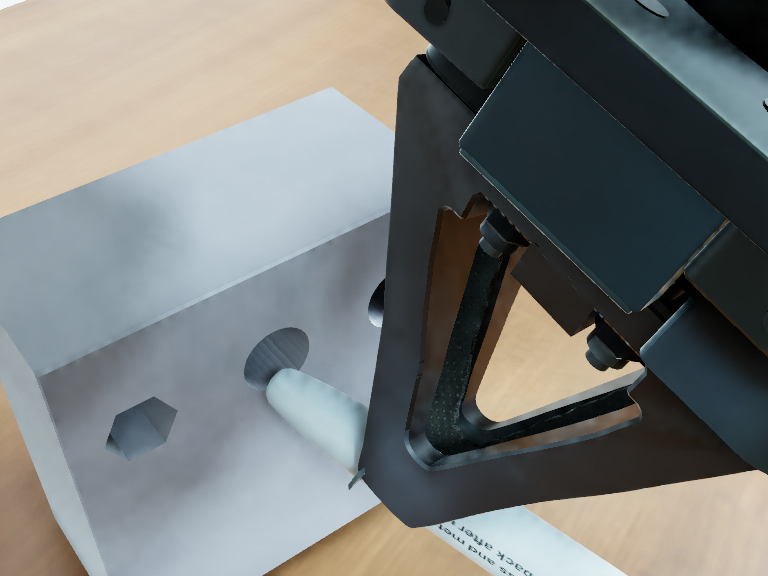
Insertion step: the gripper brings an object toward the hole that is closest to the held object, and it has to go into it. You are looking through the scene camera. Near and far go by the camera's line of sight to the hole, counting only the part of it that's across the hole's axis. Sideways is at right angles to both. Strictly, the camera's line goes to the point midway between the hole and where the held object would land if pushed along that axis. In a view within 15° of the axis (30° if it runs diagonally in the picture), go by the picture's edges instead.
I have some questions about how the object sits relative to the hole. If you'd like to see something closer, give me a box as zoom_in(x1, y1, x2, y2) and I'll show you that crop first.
zoom_in(200, 270, 400, 470)
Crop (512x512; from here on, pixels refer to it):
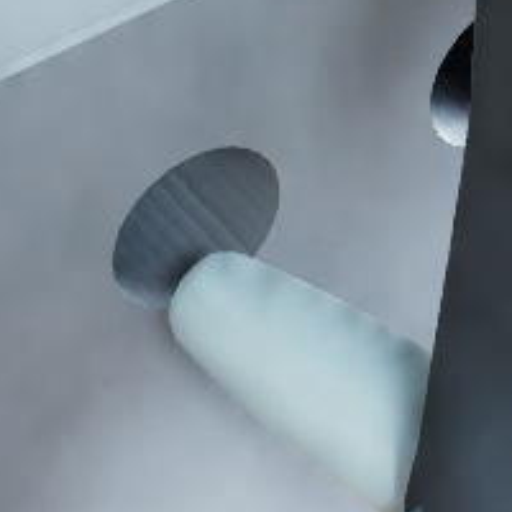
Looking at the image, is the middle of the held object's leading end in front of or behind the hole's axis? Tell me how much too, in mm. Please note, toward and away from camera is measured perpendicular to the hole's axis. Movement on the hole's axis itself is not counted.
1.4 mm behind
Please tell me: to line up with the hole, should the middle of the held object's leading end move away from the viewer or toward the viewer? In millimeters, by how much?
1.4 mm toward
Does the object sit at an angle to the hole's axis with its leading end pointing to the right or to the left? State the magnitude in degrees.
12° left
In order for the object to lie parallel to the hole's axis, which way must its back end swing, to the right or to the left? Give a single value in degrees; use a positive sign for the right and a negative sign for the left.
-12
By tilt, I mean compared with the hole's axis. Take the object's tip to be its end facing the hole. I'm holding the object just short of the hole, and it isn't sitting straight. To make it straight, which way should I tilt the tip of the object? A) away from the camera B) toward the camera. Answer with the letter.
A
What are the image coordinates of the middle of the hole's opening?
(197, 228)
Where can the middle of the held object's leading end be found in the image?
(193, 287)
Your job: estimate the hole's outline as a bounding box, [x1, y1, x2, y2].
[112, 147, 279, 307]
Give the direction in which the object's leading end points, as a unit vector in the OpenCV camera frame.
[-0.78, -0.46, 0.42]
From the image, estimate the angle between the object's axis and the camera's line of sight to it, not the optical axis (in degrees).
63
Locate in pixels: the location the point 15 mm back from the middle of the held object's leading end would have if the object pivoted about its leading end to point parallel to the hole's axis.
(303, 408)
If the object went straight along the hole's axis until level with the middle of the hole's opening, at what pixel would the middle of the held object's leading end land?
(174, 266)
